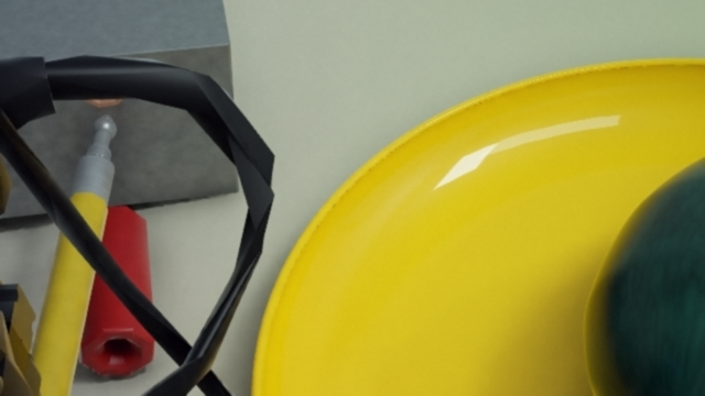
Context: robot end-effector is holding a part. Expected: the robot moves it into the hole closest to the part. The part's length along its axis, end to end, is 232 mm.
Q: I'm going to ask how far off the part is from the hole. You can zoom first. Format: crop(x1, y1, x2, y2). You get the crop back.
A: crop(10, 50, 150, 190)
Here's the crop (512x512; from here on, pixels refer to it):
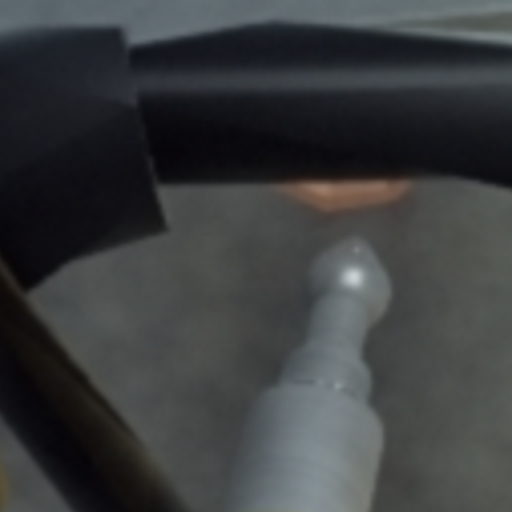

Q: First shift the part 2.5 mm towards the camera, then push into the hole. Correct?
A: Not yet. Tilt the part's back end 11° right and 3° towards the camera, pivoting on its leading end. Then make that move, and guide it straight in.

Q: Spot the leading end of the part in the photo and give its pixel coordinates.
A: (355, 244)

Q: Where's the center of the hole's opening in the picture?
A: (343, 140)

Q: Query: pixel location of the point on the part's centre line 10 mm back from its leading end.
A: (333, 347)

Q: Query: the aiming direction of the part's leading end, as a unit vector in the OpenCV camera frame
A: [0.03, -0.73, 0.68]

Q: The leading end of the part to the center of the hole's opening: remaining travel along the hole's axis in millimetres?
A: 8.3 mm

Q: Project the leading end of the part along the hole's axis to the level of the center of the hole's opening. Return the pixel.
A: (350, 167)

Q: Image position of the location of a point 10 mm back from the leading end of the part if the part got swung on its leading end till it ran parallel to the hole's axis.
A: (362, 341)

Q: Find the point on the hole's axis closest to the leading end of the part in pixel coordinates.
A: (348, 217)
